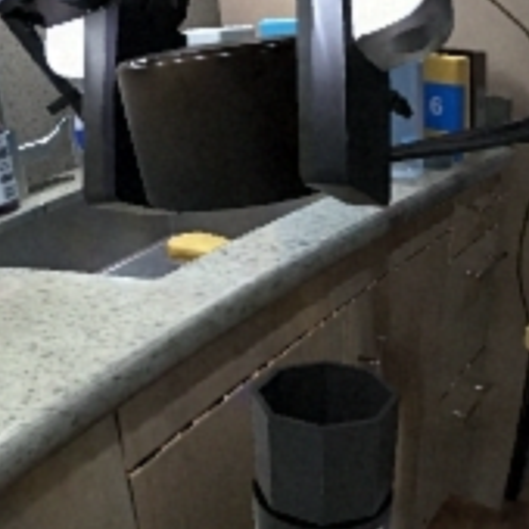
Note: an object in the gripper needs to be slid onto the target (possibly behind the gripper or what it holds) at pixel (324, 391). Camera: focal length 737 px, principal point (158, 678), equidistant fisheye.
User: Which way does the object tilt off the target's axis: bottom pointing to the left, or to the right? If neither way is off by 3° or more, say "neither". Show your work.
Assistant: Bottom at (248, 185)
20 mm back along its center line: (225, 76)
If it were straight, that would be at (236, 74)
The difference has a component of 11.5 px to the left
At about 6.28 px/mm, that's 11.5 / 6.28 = 1.8 mm
Its rear end leans asin(1.8 / 20) = 5° that way, so its bottom points to the right
So: right
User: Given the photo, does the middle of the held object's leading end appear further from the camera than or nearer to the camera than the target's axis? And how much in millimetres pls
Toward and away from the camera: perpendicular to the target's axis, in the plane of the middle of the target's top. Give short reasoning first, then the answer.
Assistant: Bottom at (248, 185), target at (324, 391)
Gap along the axis ≈ 40.9 mm
Pushed straight on, it lands at (263, 387)
Its miss has a component of 5.0 px further from the camera
Scale that way ≈ 2.39 px/mm
Offset = 5.0 / 2.39 = 2.1 mm
So: 2.1 mm further
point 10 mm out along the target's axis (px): (324, 345)
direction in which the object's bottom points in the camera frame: [0.22, 0.63, 0.75]
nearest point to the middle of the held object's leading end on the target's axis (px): (319, 186)
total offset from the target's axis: 12.1 mm
